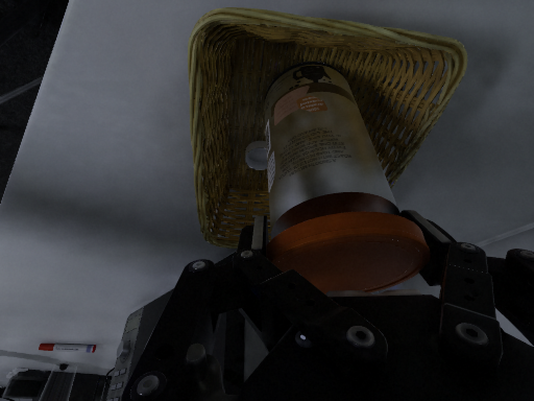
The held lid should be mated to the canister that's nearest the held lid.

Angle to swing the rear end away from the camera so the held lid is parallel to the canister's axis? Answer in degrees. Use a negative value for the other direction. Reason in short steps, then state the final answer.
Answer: If it were straight, the held lid would be seen about 63° from end-on
It's seen about 66° from end-on
Its rear end leans 66 - 63 = 3° further from the camera, so its leading end points nearer to the camera
Final answer: -3
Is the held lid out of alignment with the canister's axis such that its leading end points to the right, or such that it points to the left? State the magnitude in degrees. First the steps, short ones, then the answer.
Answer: Leading end at (339,254)
10 mm back along its center line: (343,273)
If it were straight, that would be at (343,273)
The difference has a component of 0.4 px to the left
At about 2.16 px/mm, that's 0.4 / 2.16 = 0.2 mm
Its rear end leans asin(0.2 / 10) = 1° that way, so its leading end points to the right
Final answer: 1 degree right
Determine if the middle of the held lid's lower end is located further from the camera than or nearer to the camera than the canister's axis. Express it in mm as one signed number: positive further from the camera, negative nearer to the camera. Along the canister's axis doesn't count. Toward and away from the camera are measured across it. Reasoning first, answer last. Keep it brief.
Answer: Leading end at (339,254), canister at (334,233)
Gap along the axis ≈ 19.6 mm
Pushed straight on, it lands at (332,221)
Its miss has a component of 12.1 px nearer to the camera
Scale that way ≈ 0.96 px/mm
Offset = 12.1 / 0.96 = 12.6 mm
Final answer: -12.6
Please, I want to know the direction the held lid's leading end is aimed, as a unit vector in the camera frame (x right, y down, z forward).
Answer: [-0.03, -0.81, 0.59]
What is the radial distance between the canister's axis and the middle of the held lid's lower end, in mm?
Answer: 12.6
